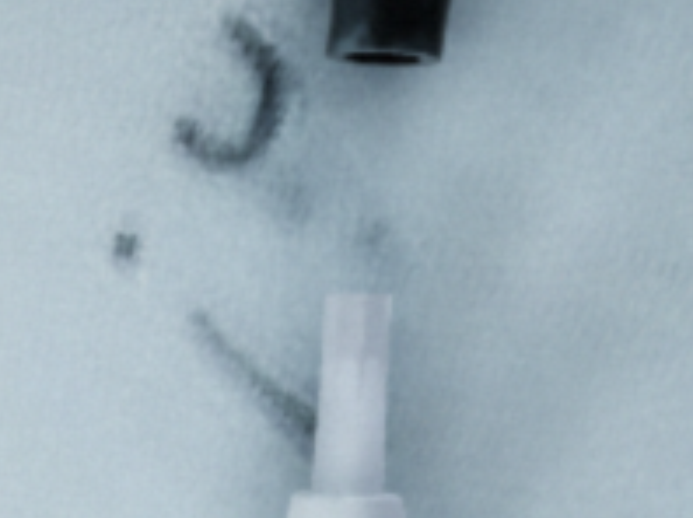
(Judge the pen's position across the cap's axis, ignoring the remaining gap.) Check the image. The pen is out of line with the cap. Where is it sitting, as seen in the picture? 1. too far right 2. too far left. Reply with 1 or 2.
1
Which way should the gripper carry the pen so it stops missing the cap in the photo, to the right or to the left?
It should carry it to the left.
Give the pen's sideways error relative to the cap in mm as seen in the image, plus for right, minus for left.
+1 mm
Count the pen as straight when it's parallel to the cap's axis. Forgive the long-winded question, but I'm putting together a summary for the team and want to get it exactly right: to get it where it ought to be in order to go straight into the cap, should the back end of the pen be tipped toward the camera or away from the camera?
Away
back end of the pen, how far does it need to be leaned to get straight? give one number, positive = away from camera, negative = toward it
+6°
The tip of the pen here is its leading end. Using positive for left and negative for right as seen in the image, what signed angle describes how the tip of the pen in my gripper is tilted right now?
4°
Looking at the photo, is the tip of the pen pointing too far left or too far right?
It's pointing too far left.
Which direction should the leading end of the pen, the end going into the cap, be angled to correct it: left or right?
right
